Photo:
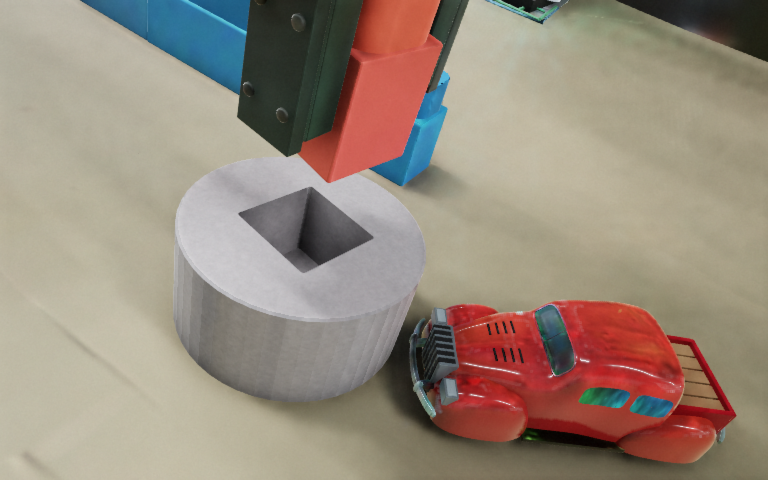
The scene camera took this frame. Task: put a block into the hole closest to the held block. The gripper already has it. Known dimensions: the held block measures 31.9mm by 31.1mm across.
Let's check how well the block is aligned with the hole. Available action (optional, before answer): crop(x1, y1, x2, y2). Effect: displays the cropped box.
crop(100, 0, 500, 400)
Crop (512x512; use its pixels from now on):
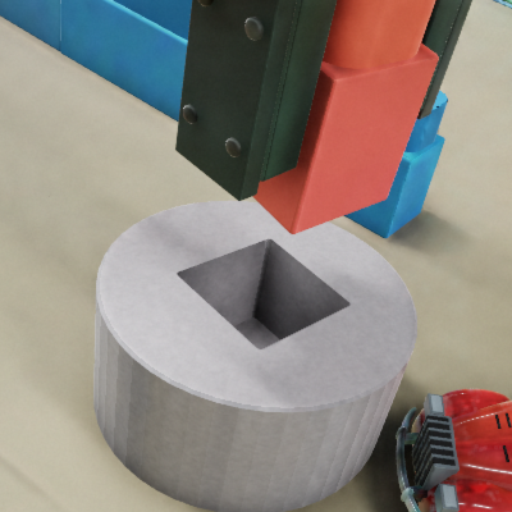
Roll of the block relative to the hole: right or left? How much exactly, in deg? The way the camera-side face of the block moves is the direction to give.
2° left
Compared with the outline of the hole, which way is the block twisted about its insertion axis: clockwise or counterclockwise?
It's twisted clockwise.
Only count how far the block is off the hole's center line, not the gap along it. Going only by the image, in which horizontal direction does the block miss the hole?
Rightward
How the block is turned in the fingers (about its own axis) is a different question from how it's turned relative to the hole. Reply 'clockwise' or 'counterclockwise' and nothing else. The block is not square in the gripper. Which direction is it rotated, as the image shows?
clockwise
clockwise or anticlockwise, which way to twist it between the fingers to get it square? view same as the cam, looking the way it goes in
anticlockwise
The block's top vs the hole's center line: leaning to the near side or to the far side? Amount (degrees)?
5° to the near side
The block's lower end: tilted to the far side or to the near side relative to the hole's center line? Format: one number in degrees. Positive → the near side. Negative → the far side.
-5
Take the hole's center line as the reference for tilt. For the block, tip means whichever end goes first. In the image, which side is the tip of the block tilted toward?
Left
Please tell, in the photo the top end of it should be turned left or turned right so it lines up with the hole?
left
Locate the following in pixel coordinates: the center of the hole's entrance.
(265, 289)
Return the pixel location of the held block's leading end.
(299, 176)
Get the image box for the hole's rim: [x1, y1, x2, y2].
[175, 238, 352, 350]
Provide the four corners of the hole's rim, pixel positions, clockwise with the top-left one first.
(175, 273), (270, 238), (352, 304), (259, 350)
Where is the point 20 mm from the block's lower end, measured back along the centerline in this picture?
(318, 105)
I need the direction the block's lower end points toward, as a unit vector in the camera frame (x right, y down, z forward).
[-0.27, 0.68, 0.68]
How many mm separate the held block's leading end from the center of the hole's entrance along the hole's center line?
36.4 mm
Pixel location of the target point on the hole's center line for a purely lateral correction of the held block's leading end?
(289, 173)
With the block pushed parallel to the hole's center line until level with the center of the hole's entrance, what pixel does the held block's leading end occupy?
(274, 291)
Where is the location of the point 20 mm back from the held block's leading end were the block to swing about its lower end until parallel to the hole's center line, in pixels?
(316, 100)
